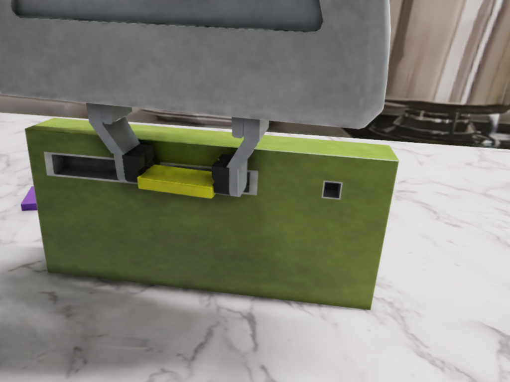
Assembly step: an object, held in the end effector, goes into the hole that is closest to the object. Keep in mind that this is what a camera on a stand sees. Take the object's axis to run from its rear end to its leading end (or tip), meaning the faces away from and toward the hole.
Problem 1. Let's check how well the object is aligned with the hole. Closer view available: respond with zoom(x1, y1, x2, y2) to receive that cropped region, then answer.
zoom(100, 100, 290, 290)
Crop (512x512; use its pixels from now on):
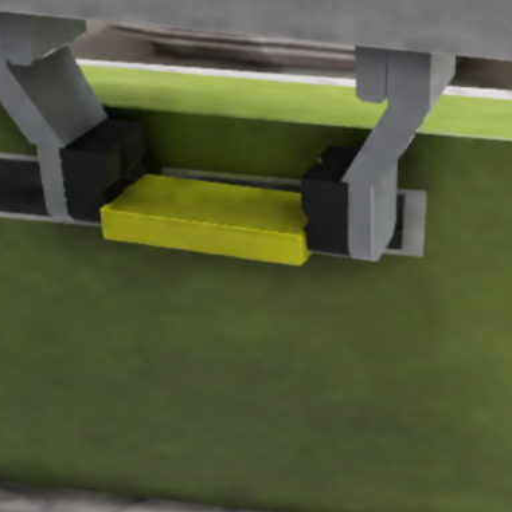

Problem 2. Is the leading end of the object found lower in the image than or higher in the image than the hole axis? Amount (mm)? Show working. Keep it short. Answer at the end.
Leading end at (236, 199), hole at (291, 212)
Gap along the axis ≈ 6.1 mm
Pushed straight in, it lands at (244, 190)
Its miss has a component of 20.0 px toward the top of the picture
Scale that way ≈ 4.31 px/mm
Offset = 20.0 / 4.31 = 4.6 mm
Answer: Higher, 4.6 mm

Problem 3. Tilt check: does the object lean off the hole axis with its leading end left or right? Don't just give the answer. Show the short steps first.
Leading end at (236, 199)
10 mm back along its center line: (218, 218)
If it were straight, that would be at (223, 215)
The difference has a component of 6.0 px left
At about 4.75 px/mm, that's 6.0 / 4.75 = 1.3 mm
Its rear end leans asin(1.3 / 10) = 7° that way, so its leading end points right
Answer: Right

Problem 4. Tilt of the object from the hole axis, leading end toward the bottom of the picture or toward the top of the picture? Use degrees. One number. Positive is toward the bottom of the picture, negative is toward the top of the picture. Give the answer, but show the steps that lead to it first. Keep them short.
Leading end at (236, 199)
10 mm back along its center line: (218, 218)
If it were straight, that would be at (223, 215)
The difference has a component of 3.3 px toward the bottom of the picture
At about 4.57 px/mm, that's 3.3 / 4.57 = 0.7 mm
Its rear end leans asin(0.7 / 10) = 4° that way, so its leading end points toward the top of the picture
Answer: -4

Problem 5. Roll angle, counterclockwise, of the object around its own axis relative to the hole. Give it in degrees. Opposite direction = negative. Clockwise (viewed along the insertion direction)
1

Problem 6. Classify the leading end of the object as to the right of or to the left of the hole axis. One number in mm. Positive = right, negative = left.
-10.4

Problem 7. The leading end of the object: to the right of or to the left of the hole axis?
Left

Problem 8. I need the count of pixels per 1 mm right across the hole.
4.5

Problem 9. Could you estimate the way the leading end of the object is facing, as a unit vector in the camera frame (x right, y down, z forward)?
[0.25, -0.43, 0.87]

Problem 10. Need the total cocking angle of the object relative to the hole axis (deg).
8°
